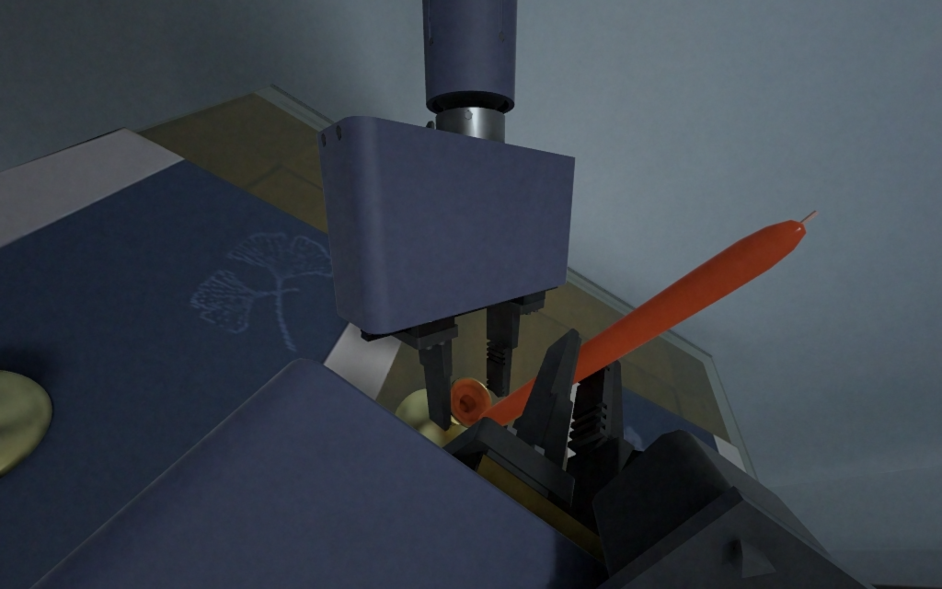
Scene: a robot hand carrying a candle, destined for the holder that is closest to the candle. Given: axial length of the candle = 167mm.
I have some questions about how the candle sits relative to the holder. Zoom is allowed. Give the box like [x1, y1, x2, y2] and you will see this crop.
[400, 320, 600, 520]
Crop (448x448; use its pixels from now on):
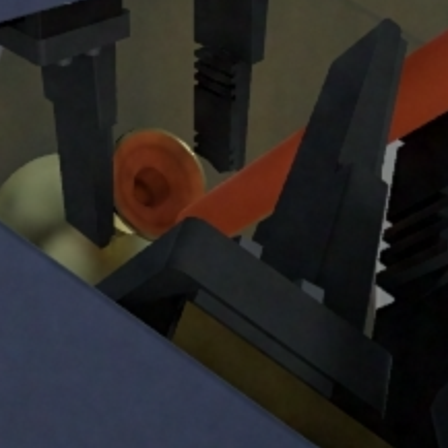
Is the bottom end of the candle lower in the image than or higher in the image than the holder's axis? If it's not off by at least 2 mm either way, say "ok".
Lower
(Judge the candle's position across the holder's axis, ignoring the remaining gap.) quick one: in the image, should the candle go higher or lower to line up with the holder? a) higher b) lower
a
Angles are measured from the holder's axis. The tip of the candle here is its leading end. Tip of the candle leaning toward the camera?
No
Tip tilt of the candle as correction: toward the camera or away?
As correction, the tip should be tilted 2° toward the camera.
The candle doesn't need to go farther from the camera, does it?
Yes, it does.
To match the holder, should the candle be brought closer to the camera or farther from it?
Farther
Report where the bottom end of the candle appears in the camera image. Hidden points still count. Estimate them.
[193, 230]
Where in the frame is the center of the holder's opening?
[159, 181]
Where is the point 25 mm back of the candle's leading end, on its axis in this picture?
[240, 200]
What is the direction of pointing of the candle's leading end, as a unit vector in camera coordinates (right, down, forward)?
[-0.42, 0.57, 0.70]
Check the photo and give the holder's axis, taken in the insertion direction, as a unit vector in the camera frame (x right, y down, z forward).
[-0.46, 0.56, 0.69]
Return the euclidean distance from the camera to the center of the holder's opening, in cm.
22.7 cm
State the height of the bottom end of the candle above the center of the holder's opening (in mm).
18.6
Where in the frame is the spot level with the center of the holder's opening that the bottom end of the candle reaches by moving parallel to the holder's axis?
[160, 248]
